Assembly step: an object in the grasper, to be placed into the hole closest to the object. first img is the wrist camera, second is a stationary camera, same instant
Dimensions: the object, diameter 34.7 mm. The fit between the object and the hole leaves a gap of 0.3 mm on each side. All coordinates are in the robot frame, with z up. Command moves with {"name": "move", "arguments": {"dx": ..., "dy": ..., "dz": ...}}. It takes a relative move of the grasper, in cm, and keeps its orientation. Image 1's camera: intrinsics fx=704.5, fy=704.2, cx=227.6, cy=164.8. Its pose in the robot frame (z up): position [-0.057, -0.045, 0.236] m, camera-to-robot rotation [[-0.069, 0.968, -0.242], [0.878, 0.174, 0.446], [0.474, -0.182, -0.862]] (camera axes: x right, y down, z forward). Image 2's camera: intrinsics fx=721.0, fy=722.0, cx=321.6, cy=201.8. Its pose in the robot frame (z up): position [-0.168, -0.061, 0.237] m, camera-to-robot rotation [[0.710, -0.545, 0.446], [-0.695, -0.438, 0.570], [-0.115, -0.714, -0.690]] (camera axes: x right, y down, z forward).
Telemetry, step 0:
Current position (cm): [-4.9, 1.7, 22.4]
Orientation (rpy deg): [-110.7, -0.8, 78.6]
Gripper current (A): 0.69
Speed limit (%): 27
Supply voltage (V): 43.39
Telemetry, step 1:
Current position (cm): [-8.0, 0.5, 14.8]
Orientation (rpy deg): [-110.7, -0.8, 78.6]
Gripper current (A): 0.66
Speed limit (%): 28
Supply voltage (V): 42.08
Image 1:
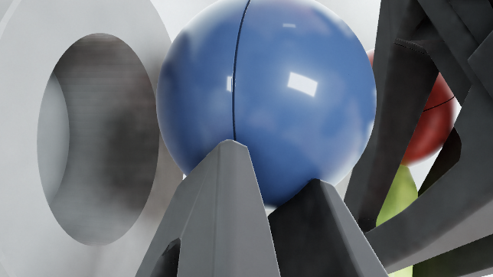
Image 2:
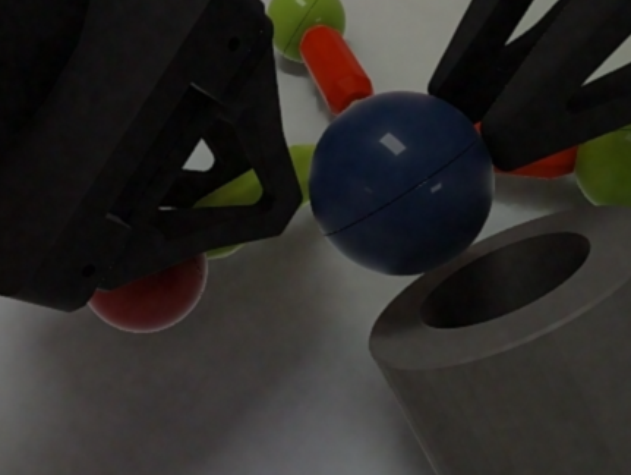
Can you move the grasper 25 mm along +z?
{"name": "move", "arguments": {"dx": 0.0, "dy": 0.0, "dz": 2.5}}
